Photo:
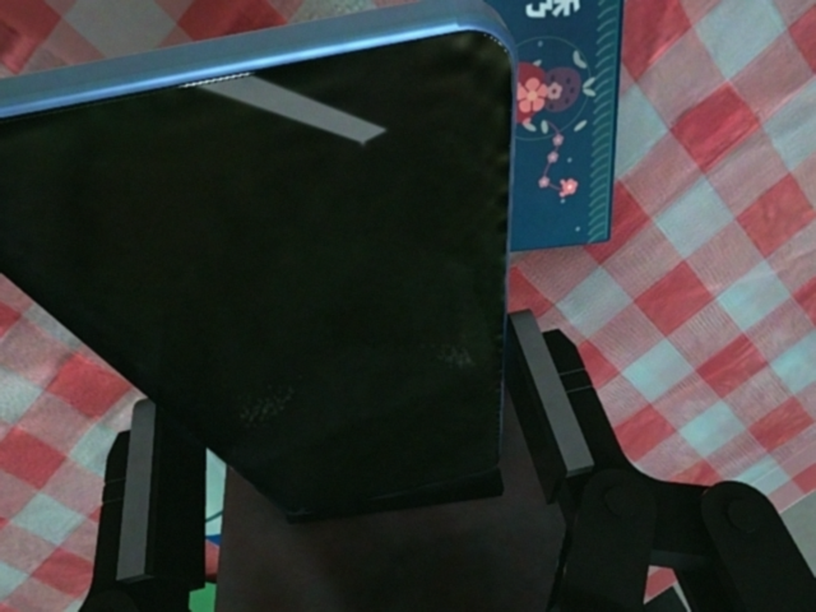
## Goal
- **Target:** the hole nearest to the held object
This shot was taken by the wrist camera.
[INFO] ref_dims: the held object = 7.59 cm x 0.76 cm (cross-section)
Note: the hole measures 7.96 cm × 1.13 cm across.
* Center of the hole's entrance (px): x=394, y=494
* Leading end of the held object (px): x=393, y=483
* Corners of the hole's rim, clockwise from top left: x=285, y=493, x=498, y=464, x=505, y=495, x=285, y=525
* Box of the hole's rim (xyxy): [285, 464, 505, 525]
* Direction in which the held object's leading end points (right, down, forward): [0.12, 0.56, 0.82]
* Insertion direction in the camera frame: [0.06, 0.59, 0.81]
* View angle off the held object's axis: 18.2°
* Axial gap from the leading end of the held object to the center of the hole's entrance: 11.2 mm
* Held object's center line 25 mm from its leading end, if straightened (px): x=387, y=456
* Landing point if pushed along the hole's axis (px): x=396, y=492

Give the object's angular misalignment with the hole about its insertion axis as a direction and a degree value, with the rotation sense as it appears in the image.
anticlockwise 4.6 deg

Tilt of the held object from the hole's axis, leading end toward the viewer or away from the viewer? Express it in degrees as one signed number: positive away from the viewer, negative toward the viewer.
+0.9

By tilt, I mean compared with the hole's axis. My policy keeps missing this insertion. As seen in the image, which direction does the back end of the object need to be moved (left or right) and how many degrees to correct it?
Right, 4.0 degrees

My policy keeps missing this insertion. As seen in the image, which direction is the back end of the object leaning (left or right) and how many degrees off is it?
Left, 4.0 degrees
